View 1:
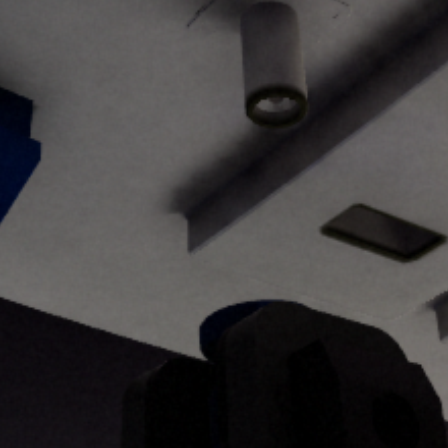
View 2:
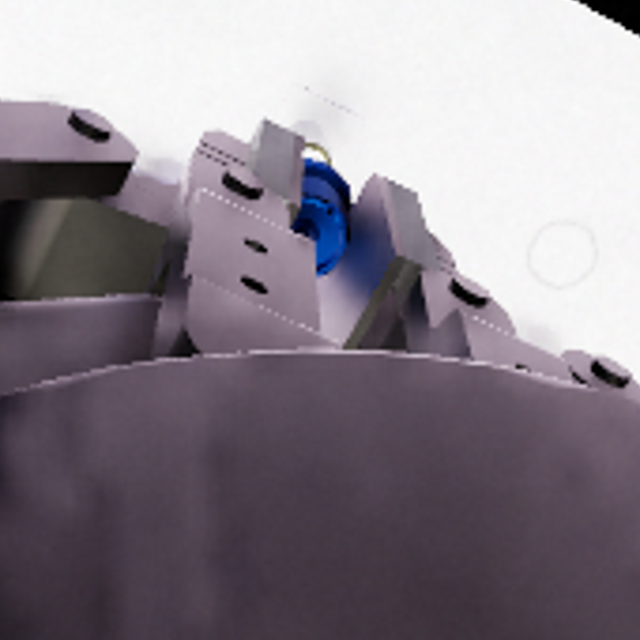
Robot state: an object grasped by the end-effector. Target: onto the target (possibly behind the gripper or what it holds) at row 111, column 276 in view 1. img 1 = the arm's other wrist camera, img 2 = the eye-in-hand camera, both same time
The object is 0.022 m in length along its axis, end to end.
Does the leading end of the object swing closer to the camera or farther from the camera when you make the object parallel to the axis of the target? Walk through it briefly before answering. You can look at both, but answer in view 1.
If it were straight, the object would be seen about 64° from end-on
It's seen about 67° from end-on
Its tail end leans 67 - 64 = 3° farther from the camera, so its leading end points closer to the camera
So: farther

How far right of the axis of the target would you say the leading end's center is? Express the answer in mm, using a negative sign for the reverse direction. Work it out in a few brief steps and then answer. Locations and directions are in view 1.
Leading end at [259, 321], target at [276, 111]
Gap along the axis ≈ 31.0 mm
Pushed straight on, it lands at [249, 112]
Its miss has a component of 27.4 px left
Scale that way ≈ 7.51 px/mm
Offset = 27.4 / 7.51 = 3.6 mm
So: -3.6
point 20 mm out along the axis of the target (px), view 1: [285, 240]
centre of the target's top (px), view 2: [308, 166]
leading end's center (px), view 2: [307, 200]
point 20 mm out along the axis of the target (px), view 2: [310, 200]
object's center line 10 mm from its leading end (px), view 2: [305, 224]
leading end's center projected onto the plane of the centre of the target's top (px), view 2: [304, 147]

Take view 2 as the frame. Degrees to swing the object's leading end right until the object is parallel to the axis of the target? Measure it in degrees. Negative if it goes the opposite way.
-3

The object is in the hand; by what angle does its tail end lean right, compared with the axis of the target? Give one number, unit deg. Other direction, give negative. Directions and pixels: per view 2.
-3
